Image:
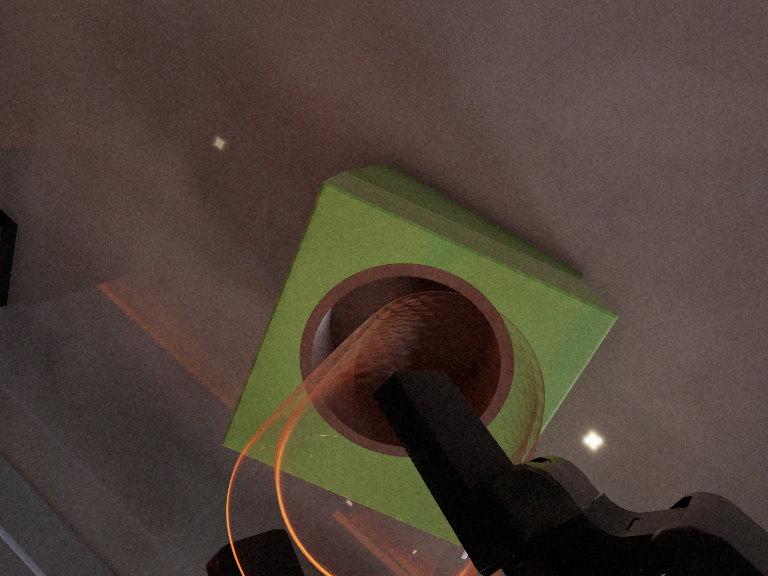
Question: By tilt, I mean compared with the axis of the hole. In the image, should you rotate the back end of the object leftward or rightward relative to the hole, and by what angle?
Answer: Rightward, 14.0°
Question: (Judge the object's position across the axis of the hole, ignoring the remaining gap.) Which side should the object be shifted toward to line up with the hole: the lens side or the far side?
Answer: the lens side
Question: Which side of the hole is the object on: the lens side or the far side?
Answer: the far side
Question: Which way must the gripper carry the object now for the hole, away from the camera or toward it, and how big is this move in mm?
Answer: Toward the camera, 2.6 mm.
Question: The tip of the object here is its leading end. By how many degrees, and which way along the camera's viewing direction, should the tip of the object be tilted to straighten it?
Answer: 7.4° toward the camera
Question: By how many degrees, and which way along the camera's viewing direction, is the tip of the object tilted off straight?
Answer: 7.4° away from the camera
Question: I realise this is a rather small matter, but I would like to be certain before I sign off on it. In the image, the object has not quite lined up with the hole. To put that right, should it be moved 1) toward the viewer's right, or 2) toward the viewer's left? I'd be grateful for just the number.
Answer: 2
